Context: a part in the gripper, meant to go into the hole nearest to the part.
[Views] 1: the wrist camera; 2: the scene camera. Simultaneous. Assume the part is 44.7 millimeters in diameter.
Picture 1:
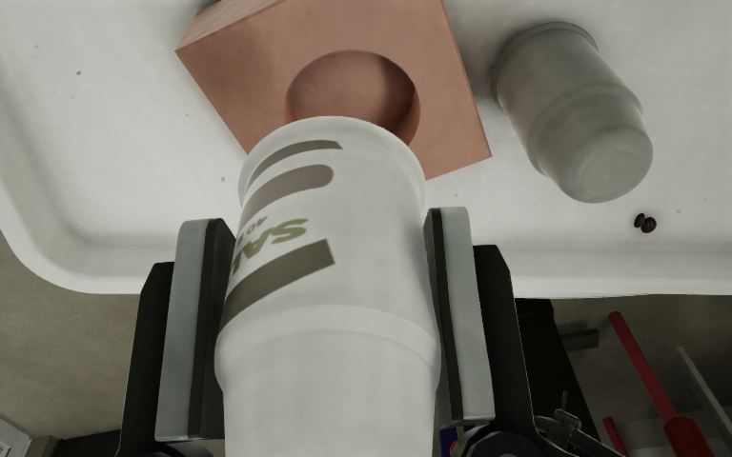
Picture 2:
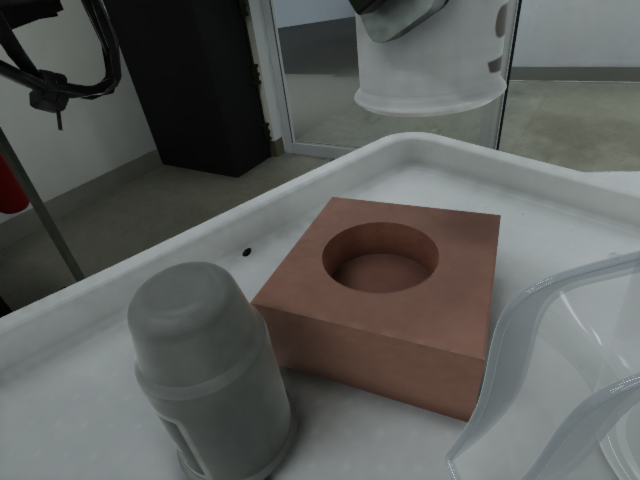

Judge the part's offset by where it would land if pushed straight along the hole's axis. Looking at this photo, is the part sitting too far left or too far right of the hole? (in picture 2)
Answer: It's sitting too far right.
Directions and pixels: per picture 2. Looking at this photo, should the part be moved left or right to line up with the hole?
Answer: It should be moved left.
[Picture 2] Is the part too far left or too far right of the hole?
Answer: right
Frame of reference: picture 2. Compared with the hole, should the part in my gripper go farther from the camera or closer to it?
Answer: It should go farther from the camera.
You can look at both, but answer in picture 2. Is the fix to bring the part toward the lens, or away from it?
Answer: Away from the lens, 5.4 mm.
